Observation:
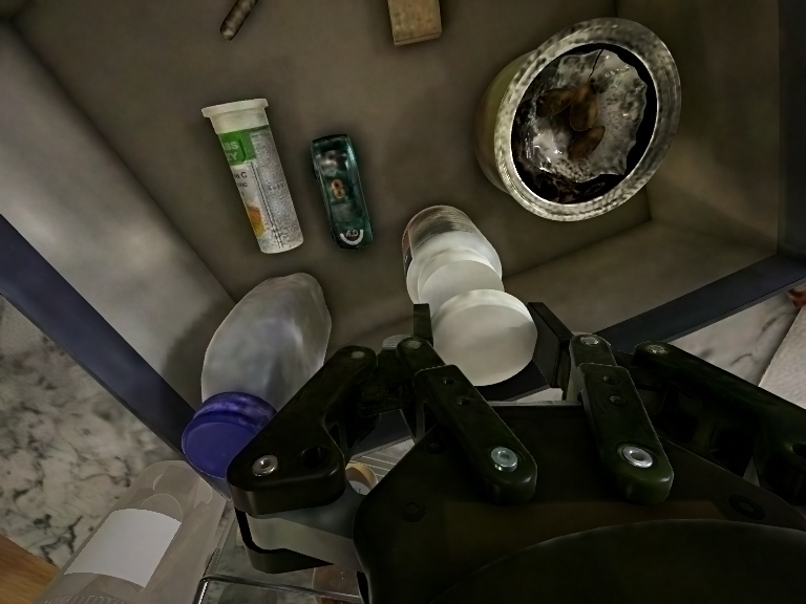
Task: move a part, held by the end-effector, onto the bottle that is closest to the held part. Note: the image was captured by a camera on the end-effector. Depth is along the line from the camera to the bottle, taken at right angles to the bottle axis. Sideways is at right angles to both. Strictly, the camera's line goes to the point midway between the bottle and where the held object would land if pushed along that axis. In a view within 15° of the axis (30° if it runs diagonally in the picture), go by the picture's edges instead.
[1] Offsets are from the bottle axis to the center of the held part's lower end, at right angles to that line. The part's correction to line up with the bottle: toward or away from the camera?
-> Toward
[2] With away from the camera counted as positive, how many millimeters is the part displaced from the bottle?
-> 9.1 mm
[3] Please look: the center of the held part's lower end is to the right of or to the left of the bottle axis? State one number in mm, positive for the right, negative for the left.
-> 1.3
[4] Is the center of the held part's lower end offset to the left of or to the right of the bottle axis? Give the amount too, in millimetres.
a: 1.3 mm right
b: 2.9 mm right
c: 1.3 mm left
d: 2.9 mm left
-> a
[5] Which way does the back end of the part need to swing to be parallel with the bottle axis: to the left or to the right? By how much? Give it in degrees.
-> 4 deg right
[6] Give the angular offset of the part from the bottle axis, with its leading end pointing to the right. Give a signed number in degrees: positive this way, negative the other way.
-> 4
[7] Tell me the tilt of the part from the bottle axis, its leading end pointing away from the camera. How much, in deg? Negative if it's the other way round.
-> -6
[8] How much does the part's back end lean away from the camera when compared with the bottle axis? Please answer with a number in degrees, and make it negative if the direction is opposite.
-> 6
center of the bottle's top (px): (462, 300)
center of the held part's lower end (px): (478, 333)
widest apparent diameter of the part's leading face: 106 px
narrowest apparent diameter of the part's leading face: 80 px
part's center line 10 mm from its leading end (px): (482, 347)
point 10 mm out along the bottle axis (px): (466, 309)
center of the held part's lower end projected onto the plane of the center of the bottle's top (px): (470, 314)
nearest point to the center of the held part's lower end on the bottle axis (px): (469, 317)
